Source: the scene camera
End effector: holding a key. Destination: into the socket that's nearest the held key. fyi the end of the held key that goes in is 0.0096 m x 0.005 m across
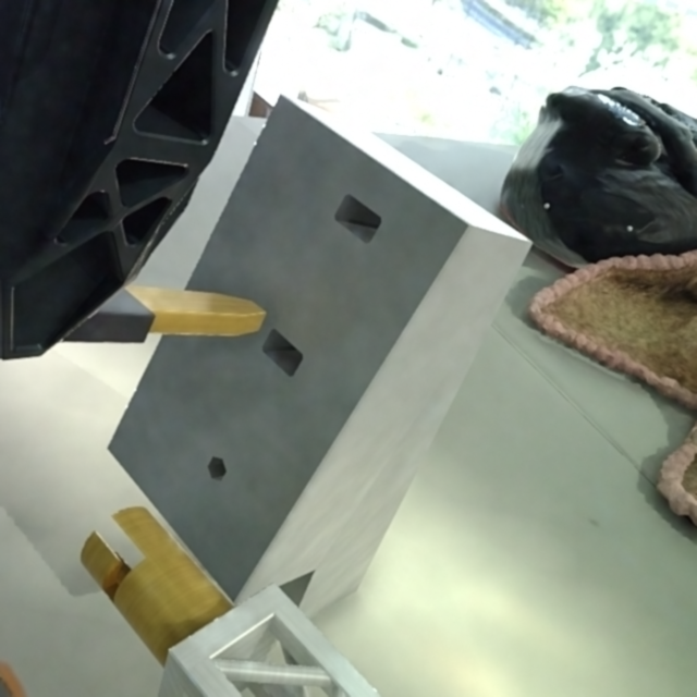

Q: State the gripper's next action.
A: Roll the key 5° clockwise, as seen from its back end. Move the key 7.9 mm down in the image and 2.3 mm closer to the camera. Then guide it straight in.
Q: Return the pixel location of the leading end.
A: [255, 316]
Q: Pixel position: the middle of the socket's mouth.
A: [282, 352]
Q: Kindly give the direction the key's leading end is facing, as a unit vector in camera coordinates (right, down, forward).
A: [0.54, 0.00, 0.84]
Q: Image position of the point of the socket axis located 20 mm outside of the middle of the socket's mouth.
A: [218, 354]
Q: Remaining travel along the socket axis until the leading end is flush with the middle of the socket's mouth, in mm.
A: 6.3 mm
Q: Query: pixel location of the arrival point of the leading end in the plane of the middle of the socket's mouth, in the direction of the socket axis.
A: [274, 316]
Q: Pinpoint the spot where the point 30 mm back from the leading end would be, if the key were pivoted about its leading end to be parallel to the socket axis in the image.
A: [145, 313]
